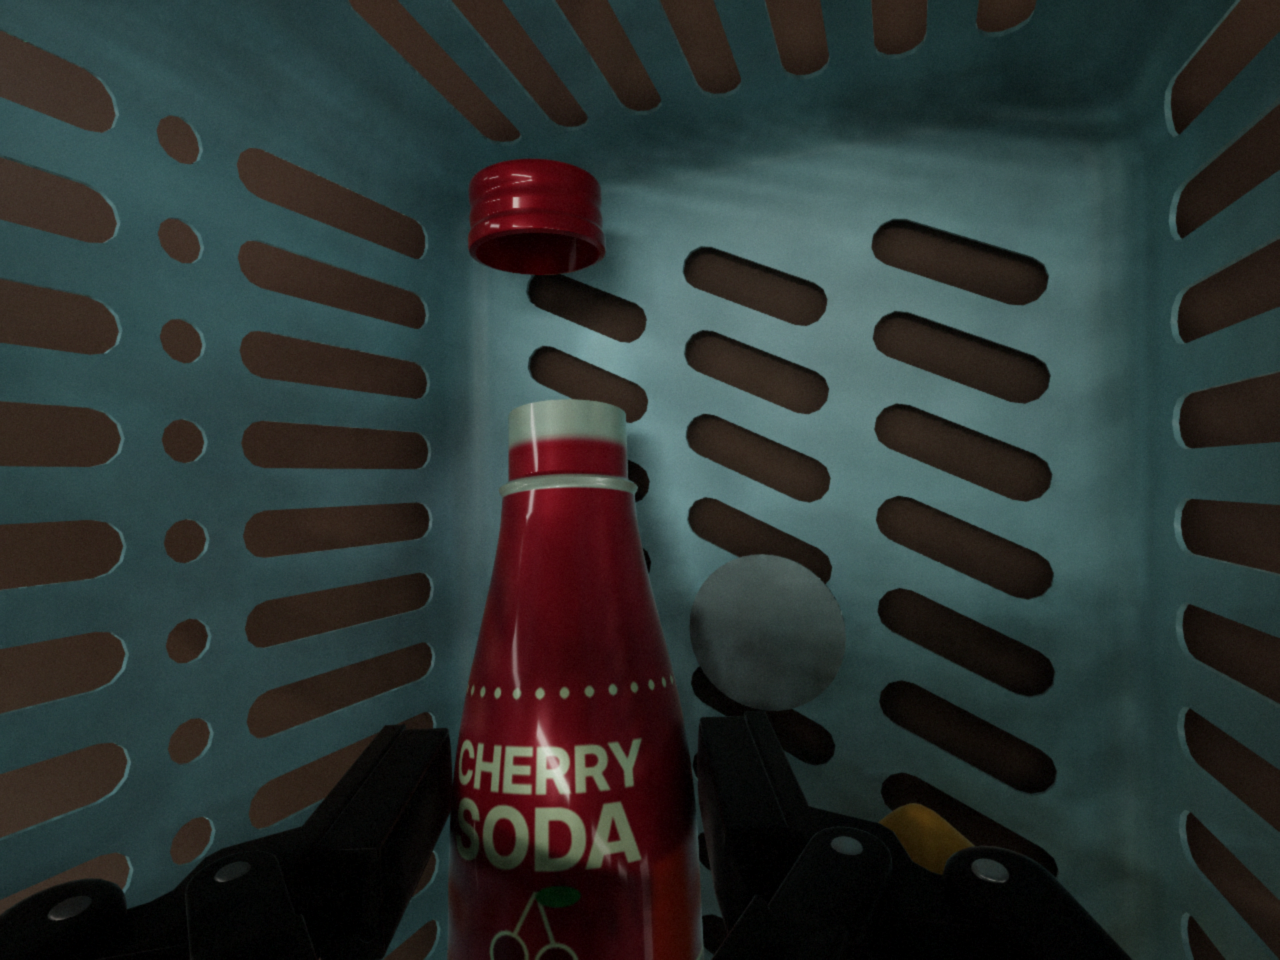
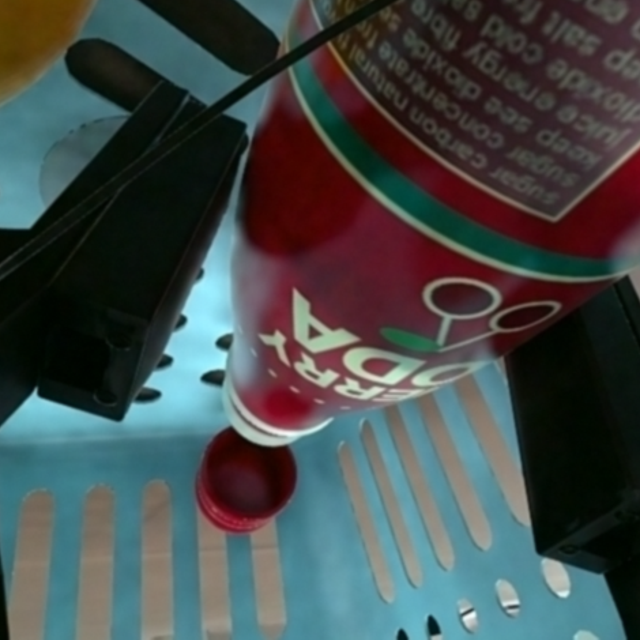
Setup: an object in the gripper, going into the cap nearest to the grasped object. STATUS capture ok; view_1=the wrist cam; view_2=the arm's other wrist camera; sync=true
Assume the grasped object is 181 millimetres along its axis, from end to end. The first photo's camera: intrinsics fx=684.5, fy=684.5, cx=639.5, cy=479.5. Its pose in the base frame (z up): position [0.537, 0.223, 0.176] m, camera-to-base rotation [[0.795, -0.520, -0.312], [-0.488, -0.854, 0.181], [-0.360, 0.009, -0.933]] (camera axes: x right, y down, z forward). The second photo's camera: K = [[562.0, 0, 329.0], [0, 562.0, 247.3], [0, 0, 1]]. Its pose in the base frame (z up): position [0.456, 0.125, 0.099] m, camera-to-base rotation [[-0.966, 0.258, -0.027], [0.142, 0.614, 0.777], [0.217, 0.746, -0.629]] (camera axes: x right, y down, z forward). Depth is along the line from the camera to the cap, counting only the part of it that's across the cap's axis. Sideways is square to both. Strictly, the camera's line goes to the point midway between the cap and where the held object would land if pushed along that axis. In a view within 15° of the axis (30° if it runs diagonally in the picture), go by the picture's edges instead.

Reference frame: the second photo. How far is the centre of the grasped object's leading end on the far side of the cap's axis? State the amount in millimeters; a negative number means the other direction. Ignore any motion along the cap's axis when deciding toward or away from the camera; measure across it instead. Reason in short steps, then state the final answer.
The second photo: leading end at (271, 394), cap at (250, 468)
The first photo: leading end at (567, 416), cap at (538, 255)
Let g be the gap along the axis, d the offset away from the second photo's camera, and s the offset to the right in the second photo
s ≈ -6.1 mm
In the second photo it looks 19.5 mm out along the axis: 0.44 g + 0.9 d + 0.03 s = 19.5
In the first photo it looks 37.8 mm out along the axis: 0.95 g + 0.32 d - 0.05 s = 37.8
Solving: g = 38.4 mm, d = 3.1 mm
Answer: +3.1

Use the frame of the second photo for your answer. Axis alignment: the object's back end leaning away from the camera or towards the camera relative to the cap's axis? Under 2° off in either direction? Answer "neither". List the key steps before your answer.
If it were straight, the object would be seen about 33° from end-on
It's seen about 23° from end-on
Its back end leans 33 - 23 = 10° towards the camera, so its leading end points away from the camera
Answer: Towards
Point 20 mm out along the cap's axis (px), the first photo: (541, 338)
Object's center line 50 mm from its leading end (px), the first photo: (571, 624)
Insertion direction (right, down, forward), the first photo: [-0.04, -1.00, 0.01]
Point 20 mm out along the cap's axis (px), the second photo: (267, 442)
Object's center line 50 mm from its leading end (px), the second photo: (326, 320)
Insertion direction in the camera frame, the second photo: [-0.34, 0.66, 0.67]
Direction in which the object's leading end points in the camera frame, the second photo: [-0.32, 0.53, 0.78]
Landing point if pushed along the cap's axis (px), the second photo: (240, 450)
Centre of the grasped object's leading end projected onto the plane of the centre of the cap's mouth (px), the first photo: (561, 260)
